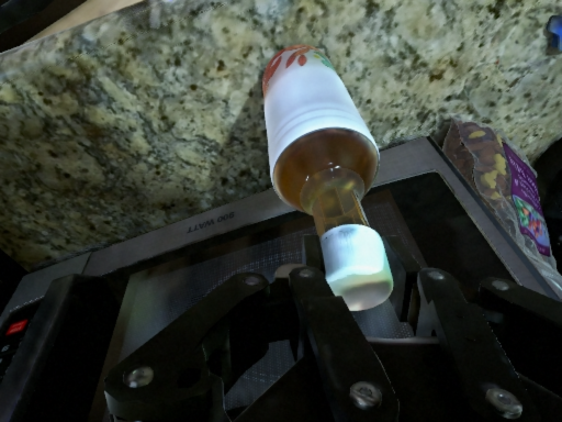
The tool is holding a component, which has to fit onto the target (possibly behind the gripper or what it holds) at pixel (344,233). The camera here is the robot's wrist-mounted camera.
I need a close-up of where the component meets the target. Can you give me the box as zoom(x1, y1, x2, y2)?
zoom(290, 190, 410, 310)
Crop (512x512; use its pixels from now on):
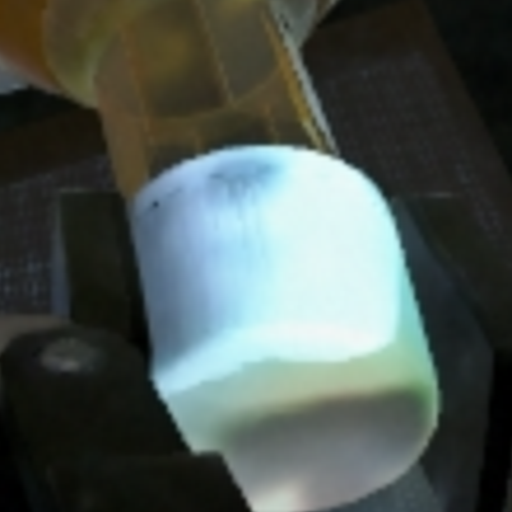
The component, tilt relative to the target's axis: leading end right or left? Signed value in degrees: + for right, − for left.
+6
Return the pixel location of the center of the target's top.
(232, 184)
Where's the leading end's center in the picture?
(252, 247)
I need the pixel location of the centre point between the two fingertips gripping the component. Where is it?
(246, 272)
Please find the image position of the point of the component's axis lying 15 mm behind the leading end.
(268, 358)
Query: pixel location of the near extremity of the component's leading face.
(221, 148)
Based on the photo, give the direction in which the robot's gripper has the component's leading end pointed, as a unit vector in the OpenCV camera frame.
[0.03, -0.66, 0.75]
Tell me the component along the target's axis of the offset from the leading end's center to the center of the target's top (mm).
10
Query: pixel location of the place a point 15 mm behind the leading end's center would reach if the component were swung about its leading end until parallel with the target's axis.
(285, 356)
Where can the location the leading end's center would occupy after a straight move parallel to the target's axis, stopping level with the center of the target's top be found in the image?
(232, 185)
